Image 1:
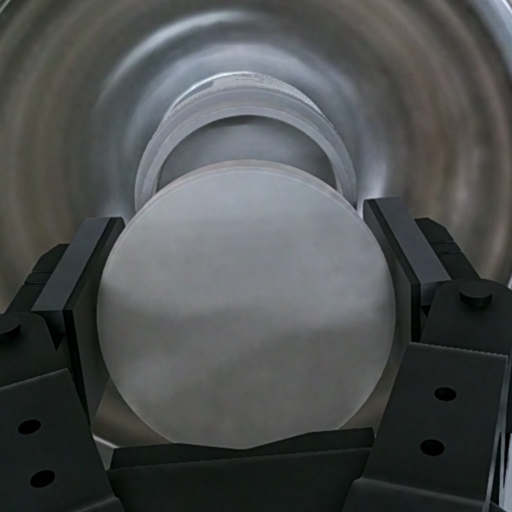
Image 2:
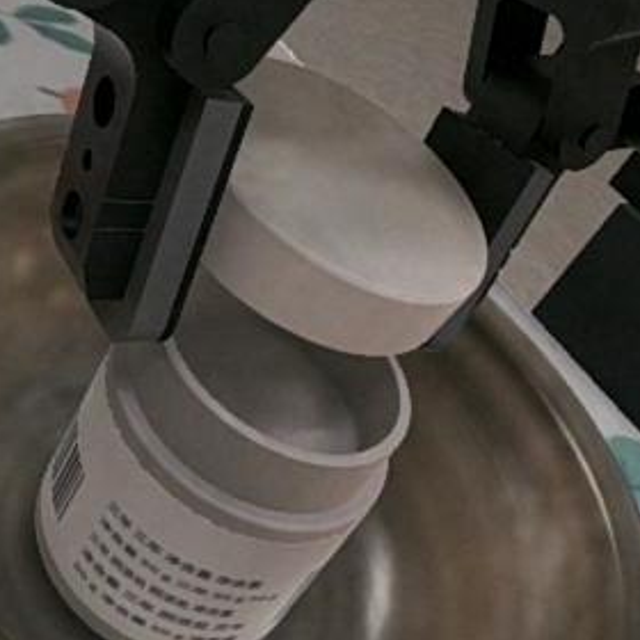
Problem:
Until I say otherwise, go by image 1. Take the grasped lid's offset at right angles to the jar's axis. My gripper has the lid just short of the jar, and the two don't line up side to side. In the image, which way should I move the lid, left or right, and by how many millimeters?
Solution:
Right, 0.9 mm
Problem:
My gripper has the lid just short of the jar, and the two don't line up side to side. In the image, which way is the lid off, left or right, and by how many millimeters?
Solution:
Left, 0.9 mm
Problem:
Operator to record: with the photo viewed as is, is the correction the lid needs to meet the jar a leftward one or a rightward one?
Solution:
Rightward
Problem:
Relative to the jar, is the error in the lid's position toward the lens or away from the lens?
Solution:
Away from the lens
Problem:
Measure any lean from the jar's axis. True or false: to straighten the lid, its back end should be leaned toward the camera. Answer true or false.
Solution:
false
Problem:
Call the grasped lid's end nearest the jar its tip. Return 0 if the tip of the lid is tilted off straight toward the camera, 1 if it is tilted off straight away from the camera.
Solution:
1
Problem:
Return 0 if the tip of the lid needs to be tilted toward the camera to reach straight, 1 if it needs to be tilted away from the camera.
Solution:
0
